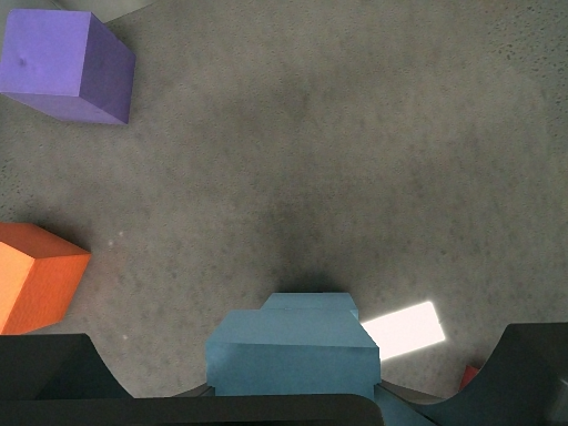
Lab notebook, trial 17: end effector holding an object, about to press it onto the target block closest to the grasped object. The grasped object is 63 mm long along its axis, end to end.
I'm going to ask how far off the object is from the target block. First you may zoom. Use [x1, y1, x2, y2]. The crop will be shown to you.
[150, 166, 410, 426]
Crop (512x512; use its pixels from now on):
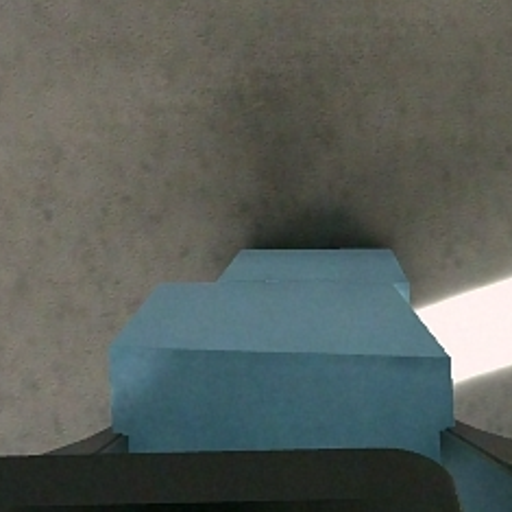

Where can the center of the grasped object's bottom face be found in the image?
(277, 397)

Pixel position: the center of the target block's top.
(314, 387)

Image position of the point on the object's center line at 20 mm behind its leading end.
(278, 428)

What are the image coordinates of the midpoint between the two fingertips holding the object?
(275, 421)

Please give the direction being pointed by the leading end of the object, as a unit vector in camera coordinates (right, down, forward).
[0.01, 0.09, 1.00]

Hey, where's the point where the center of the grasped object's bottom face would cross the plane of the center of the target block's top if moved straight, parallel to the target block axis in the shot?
(285, 356)

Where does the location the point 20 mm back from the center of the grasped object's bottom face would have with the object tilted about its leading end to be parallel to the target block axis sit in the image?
(270, 430)

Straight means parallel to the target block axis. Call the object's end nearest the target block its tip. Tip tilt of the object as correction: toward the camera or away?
As correction, the tip should be tilted 2° toward the camera.

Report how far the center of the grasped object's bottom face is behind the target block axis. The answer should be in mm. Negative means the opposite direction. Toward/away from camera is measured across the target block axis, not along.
-8

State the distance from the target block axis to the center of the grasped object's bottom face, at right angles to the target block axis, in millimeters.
13
